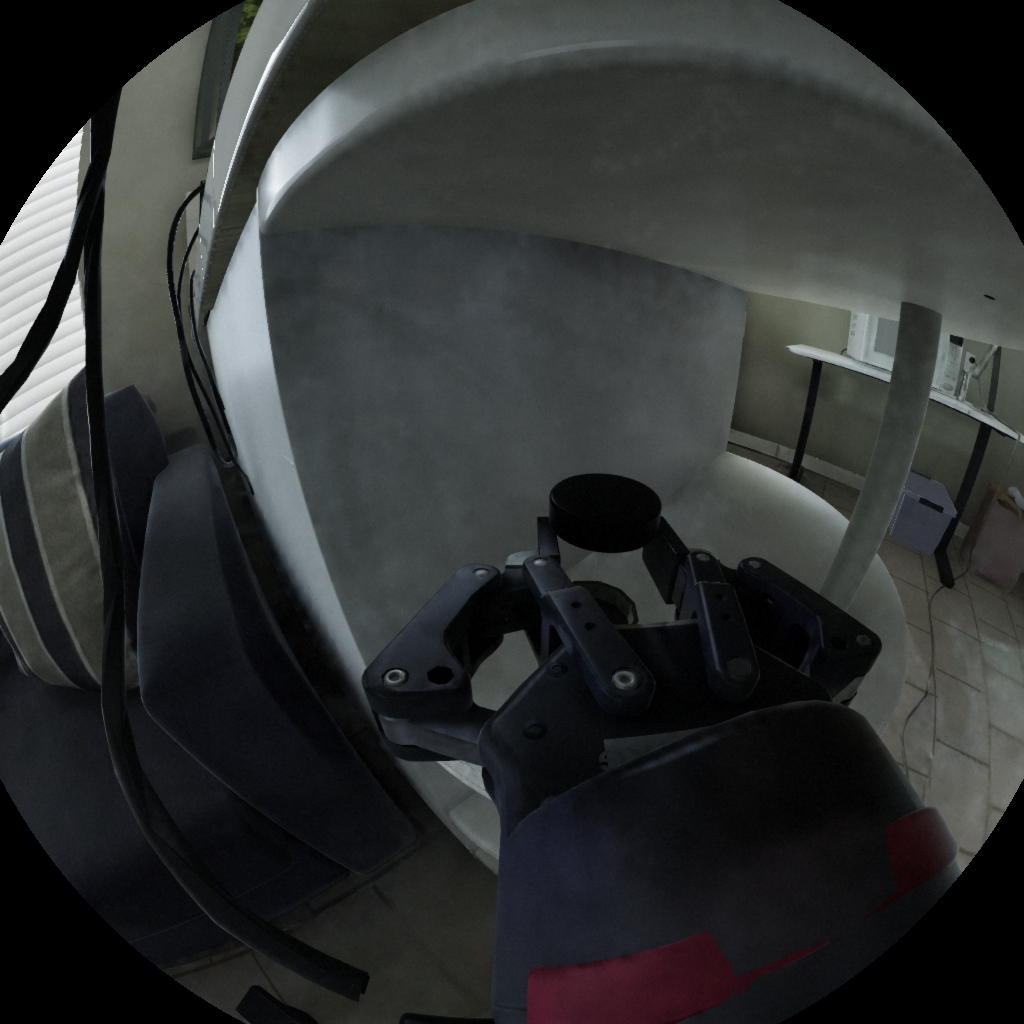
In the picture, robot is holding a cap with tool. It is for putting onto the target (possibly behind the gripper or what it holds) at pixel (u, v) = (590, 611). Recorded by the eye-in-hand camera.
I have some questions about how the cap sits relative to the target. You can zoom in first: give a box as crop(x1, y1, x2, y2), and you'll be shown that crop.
crop(460, 410, 710, 660)
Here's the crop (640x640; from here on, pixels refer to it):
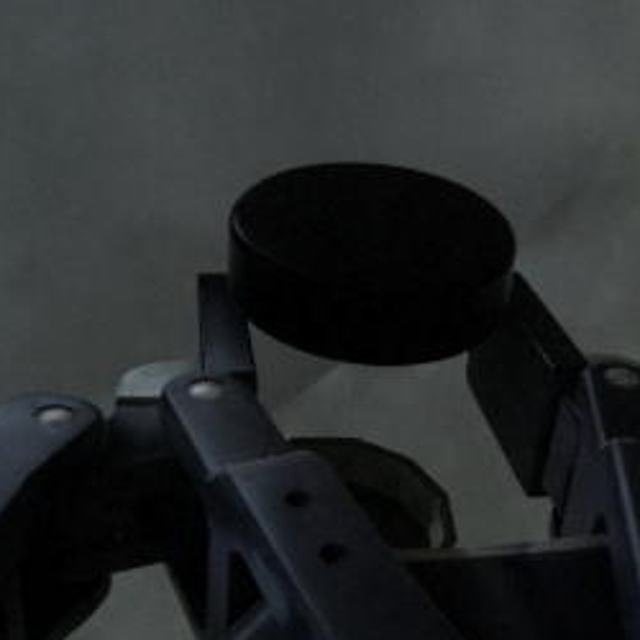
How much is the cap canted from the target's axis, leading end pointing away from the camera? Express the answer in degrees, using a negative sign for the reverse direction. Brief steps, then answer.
Leading end at x=367, y=285
10 mm back along its center line: x=373, y=230
If it were straight, that would be at x=373, y=230
The difference has a component of 0.6 px away from the camera
At about 3.06 px/mm, that's 0.6 / 3.06 = 0.2 mm
Its top leans asin(0.2 / 10) = 1° that way, so its leading end points towards the camera
So: -1
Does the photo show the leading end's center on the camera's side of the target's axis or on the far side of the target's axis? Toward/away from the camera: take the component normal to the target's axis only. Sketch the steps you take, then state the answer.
Leading end at x=367, y=285, target at x=334, y=516
Gap along the axis ≈ 27.3 mm
Pushed straight on, it lands at x=352, y=418
Its miss has a component of 99.5 px away from the camera
Scale that way ≈ 3.99 px/mm
Offset = 99.5 / 3.99 = 24.9 mm
So: Far side
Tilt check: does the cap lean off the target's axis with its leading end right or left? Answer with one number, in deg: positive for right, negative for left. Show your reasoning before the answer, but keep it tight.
Leading end at x=367, y=285
10 mm back along its center line: x=373, y=230
If it were straight, that would be at x=373, y=230
The difference has a component of 0.2 px right
At about 6.39 px/mm, that's 0.2 / 6.39 = 0.0 mm
Its top leans asin(0.0 / 10) = 0° that way
So: 0
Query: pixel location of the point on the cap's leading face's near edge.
x=359, y=366
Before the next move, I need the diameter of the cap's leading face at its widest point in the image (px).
279 px
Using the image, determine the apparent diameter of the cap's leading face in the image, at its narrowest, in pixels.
145 px
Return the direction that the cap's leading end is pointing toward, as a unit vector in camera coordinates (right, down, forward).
[0.02, 0.87, 0.49]
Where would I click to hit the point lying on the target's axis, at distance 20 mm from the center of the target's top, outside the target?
x=347, y=418
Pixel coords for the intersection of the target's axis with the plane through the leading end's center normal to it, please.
x=352, y=377
